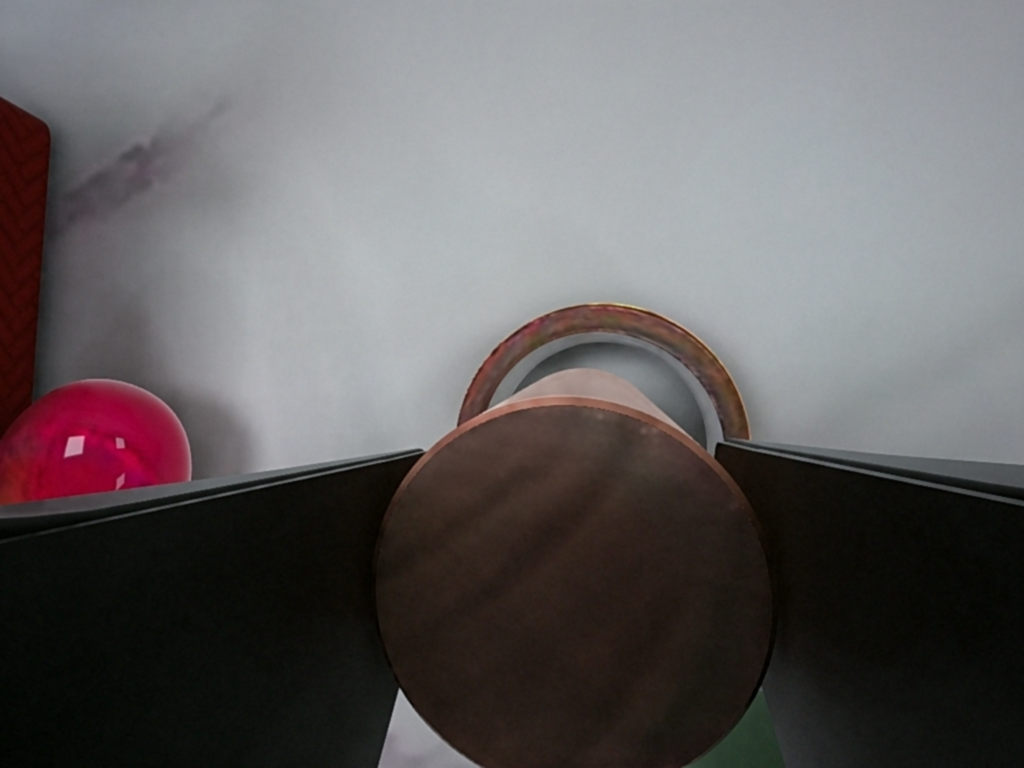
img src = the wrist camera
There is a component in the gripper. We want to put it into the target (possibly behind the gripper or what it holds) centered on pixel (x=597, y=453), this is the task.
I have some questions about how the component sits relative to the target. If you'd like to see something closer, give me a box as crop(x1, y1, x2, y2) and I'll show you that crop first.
crop(400, 220, 840, 660)
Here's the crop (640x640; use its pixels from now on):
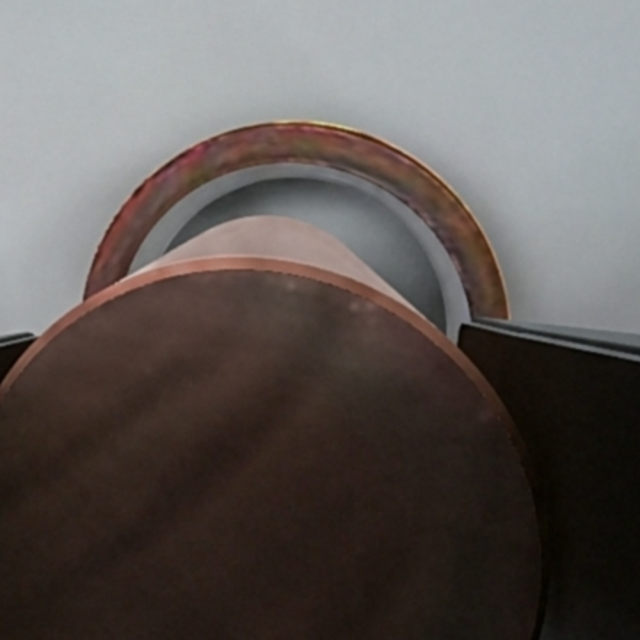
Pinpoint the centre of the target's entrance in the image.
(287, 339)
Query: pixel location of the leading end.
(265, 332)
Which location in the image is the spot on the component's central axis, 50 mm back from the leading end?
(255, 392)
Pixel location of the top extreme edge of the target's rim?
(287, 161)
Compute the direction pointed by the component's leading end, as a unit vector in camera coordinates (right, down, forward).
[0.14, -0.05, 0.99]
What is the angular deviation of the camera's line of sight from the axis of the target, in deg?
6°
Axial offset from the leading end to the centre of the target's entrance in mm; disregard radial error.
Unclear from nearly end-on: about 16 to 37 mm. A side view would settle it.
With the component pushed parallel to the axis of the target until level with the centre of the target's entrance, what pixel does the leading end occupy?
(271, 319)
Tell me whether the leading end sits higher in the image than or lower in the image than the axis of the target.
Higher
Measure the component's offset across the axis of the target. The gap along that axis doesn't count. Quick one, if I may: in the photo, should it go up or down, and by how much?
Down, 4.3 mm
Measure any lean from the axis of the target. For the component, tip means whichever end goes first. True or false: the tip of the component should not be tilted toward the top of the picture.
True
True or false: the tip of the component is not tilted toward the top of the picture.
False
